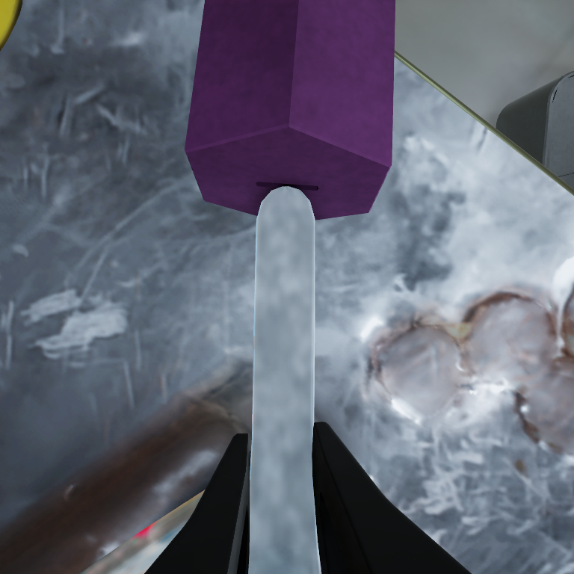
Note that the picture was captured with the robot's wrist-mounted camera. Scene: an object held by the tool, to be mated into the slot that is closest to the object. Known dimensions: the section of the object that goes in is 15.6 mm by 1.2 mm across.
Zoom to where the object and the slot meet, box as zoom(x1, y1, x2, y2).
zoom(160, 130, 460, 430)
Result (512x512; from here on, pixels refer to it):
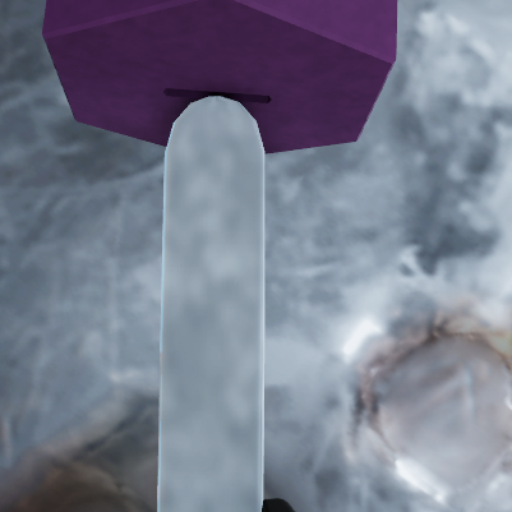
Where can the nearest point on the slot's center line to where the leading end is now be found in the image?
(217, 99)
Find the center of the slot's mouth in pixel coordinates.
(217, 95)
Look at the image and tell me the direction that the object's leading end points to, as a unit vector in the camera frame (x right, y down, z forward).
[0.01, -0.98, 0.18]
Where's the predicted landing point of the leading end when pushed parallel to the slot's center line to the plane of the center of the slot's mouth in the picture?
(215, 94)
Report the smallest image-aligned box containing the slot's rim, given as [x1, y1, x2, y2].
[162, 87, 272, 103]
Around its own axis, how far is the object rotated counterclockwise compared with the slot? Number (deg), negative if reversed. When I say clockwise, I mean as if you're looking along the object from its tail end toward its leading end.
6.2
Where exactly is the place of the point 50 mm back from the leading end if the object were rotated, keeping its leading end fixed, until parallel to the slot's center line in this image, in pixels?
(189, 420)
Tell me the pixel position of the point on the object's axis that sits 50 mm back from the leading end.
(211, 421)
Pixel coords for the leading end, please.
(215, 97)
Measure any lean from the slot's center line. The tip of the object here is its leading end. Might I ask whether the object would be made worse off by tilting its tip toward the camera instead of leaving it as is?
Yes
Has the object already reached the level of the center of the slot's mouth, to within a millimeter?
yes
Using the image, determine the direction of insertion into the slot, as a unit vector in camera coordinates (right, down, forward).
[0.07, -0.97, 0.23]
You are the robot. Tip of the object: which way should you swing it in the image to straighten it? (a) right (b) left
a
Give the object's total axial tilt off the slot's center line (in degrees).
4.7 deg
